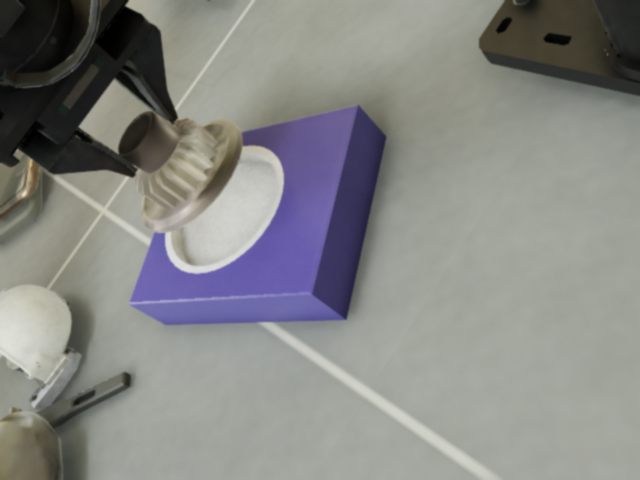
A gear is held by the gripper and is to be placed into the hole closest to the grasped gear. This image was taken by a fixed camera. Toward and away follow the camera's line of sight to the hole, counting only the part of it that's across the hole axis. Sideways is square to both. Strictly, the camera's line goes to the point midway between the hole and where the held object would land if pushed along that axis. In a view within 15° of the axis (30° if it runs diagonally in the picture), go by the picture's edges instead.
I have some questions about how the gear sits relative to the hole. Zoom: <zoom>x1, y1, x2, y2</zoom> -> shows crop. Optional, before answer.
<zoom>90, 140, 330, 380</zoom>
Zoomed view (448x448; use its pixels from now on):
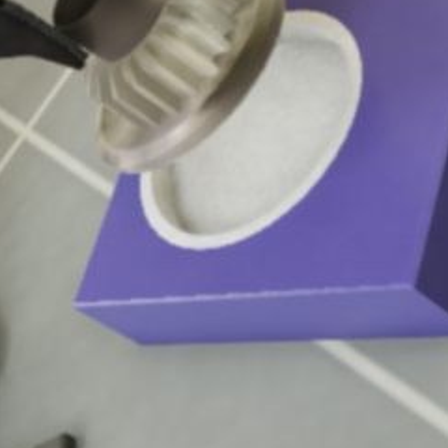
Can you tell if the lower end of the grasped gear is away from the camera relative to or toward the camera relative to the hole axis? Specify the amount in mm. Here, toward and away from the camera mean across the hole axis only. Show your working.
Leading end at (195, 72), hole at (246, 125)
Gap along the axis ≈ 22.9 mm
Pushed straight in, it lands at (242, 108)
Its miss has a component of 13.4 px away from the camera
Scale that way ≈ 1.79 px/mm
Offset = 13.4 / 1.79 = 7.5 mm
So: away, 7.5 mm
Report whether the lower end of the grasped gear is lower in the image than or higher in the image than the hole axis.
higher
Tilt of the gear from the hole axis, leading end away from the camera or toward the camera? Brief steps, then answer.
Leading end at (195, 72)
30 mm back along its center line: (124, 16)
If it were straight, that would be at (129, 20)
The difference has a component of 7.0 px away from the camera
At about 1.66 px/mm, that's 7.0 / 1.66 = 4.2 mm
Its tail end leans asin(4.2 / 30) = 8° that way, so its leading end points toward the camera
So: toward
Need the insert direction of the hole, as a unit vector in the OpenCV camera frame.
[0.56, 0.47, 0.69]
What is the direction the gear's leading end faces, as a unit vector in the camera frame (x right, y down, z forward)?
[0.63, 0.52, 0.58]
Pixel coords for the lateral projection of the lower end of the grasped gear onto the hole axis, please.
(198, 89)
